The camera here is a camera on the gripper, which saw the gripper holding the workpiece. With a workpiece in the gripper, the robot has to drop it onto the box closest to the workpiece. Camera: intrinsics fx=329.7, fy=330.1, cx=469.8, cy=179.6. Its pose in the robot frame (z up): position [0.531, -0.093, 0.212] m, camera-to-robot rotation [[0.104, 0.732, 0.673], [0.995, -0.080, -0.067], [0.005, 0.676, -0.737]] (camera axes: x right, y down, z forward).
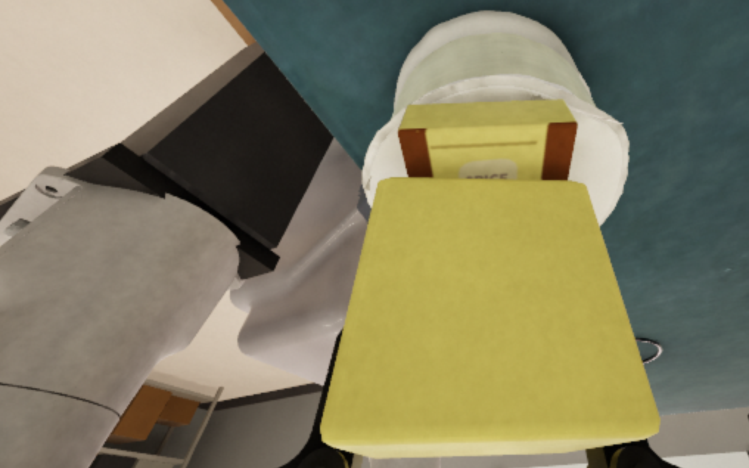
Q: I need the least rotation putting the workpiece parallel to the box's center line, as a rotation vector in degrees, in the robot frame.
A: [1, -6, 0]
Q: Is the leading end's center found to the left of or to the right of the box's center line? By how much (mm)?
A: 6.7 mm left
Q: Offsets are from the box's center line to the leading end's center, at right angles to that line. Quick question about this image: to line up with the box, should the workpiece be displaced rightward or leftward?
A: It should be displaced rightward.
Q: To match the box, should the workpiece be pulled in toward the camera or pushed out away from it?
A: Pushed out
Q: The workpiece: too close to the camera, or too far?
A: Too close
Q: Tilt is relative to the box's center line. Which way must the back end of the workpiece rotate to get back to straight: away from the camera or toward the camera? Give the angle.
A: Toward the camera, 6°
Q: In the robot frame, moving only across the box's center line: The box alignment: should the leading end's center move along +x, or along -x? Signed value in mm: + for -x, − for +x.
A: -11.1
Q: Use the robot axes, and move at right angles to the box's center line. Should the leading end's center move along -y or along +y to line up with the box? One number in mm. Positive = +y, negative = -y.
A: 6.1
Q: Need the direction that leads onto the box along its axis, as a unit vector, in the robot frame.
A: [0.00, 0.00, -1.00]
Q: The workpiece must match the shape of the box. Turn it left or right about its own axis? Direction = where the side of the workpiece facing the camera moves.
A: Left
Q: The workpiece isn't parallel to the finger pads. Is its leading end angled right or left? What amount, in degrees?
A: 1° left
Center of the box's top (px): (490, 239)
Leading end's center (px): (475, 233)
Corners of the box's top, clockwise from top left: (394, 131), (585, 122), (546, 302), (437, 305)
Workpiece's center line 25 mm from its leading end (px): (477, 291)
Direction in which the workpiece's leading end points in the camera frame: [-0.02, -0.75, 0.66]
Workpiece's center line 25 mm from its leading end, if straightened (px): (476, 287)
